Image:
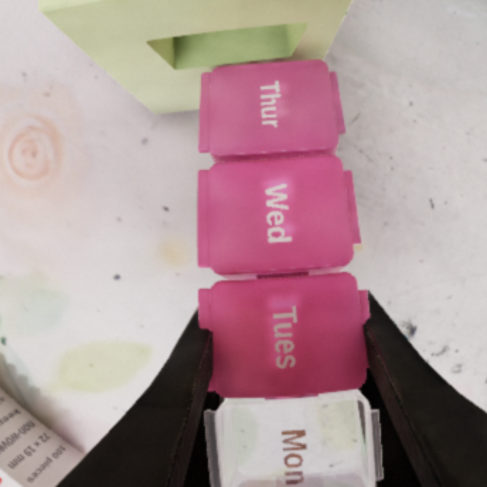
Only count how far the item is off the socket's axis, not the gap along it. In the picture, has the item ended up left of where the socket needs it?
No
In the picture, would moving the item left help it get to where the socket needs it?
Yes
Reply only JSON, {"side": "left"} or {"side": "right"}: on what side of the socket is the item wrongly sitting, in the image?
{"side": "right"}
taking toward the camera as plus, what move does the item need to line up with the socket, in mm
+19 mm
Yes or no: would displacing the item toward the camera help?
Yes
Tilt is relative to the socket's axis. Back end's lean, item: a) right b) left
b
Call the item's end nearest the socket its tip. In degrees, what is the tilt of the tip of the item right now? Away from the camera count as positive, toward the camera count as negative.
+17°
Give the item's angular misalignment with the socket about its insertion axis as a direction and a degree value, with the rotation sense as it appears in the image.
anticlockwise 3 deg
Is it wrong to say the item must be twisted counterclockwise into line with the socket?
Yes
